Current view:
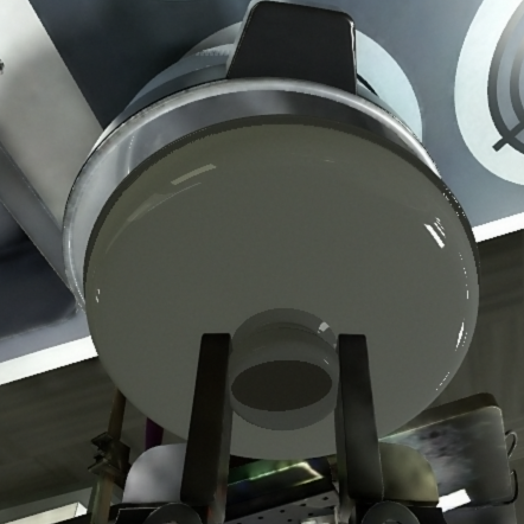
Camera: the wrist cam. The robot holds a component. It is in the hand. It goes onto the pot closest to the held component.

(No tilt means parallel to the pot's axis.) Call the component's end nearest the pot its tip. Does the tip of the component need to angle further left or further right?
Further left
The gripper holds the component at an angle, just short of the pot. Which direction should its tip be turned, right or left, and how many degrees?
Left, 5 degrees
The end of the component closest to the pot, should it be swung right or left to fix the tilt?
It should be swung left.
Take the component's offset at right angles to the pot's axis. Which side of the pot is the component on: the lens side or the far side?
the far side
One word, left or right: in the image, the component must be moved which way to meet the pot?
left
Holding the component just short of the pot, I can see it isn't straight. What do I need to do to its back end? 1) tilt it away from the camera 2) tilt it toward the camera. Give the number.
1
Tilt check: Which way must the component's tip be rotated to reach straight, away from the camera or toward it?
The tip must be rotated 7° toward the camera.
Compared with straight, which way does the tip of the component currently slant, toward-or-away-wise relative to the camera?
Away from the camera
